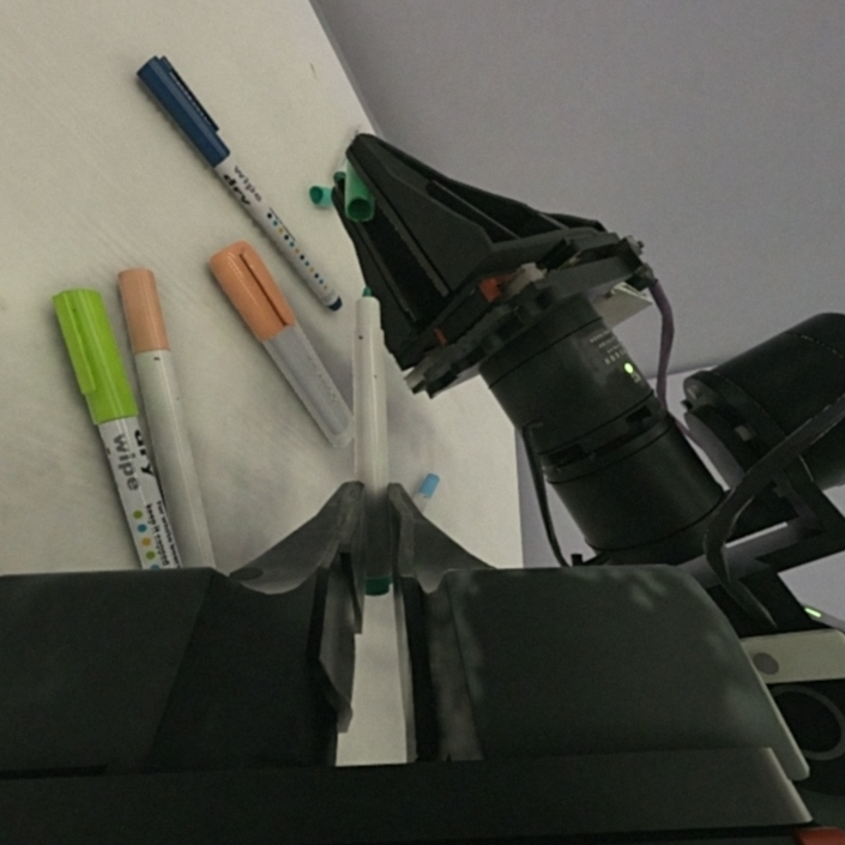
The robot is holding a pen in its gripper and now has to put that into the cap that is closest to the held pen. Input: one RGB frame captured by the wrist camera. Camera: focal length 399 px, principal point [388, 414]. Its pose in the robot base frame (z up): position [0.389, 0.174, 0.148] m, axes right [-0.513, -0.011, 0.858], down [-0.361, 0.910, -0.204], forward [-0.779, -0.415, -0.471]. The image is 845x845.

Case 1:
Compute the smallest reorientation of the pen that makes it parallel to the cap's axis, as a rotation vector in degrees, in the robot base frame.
[8, 1, -14]
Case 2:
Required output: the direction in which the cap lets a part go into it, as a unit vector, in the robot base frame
[0.00, -1.00, -0.05]
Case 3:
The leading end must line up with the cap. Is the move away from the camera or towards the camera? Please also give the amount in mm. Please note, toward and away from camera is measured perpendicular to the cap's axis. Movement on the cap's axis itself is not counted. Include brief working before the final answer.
Leading end at [366, 287], cap at [359, 209]
Gap along the axis ≈ 35.0 mm
Pushed straight in, it lands at [365, 224]
Its miss has a component of 15.0 px away from the camera
Scale that way ≈ 2.11 px/mm
Offset = 15.0 / 2.11 = 7.1 mm
=> 7.1 mm towards
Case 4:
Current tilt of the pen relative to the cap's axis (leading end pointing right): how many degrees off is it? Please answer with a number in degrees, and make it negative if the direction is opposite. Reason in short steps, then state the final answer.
Leading end at [366, 287]
50 mm back along its center line: [370, 413]
If it were straight, that would be at [367, 400]
The difference has a component of 2.8 px right
At about 2.86 px/mm, that's 2.8 / 2.86 = 1.0 mm
Its rear end leans asin(1.0 / 50) = 1° that way, so its leading end points left
=> -1
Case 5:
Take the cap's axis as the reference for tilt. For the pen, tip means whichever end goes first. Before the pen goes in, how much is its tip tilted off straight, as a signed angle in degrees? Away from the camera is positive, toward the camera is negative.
-16°
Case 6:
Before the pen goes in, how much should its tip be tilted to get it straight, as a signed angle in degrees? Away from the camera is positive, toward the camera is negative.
+16°
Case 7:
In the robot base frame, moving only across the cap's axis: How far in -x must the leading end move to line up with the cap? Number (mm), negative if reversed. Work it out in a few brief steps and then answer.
Move right ≈ -2.4 mm, along [-0.56, -0.04, 0.83]
Move away from the camera ≈ -7.1 mm, along [-0.83, 0.03, -0.55]
x: -2.4 × -0.56 + -7.1 × -0.83 = 7.2 mm
=> -7.2
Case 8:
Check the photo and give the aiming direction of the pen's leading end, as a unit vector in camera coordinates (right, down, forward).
[-0.04, -0.98, 0.18]
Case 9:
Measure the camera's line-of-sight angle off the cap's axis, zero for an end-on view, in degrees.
37
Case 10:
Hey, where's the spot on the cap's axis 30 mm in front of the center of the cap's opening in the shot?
[359, 263]
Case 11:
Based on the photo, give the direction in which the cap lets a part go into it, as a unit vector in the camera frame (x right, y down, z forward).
[-0.03, -0.90, 0.44]
